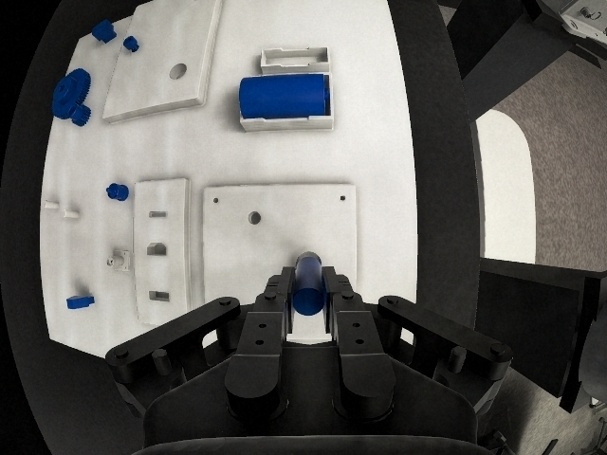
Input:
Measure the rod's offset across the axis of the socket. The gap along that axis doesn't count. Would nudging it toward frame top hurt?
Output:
No

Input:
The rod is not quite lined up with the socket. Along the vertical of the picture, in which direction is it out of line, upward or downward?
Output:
Downward

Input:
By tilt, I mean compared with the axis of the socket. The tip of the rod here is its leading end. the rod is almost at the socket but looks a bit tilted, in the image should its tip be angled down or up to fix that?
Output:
its tip should be angled down.

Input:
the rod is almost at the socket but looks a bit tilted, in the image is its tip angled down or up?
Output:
its tip is angled up.

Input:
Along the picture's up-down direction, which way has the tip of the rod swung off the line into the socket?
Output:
Upward
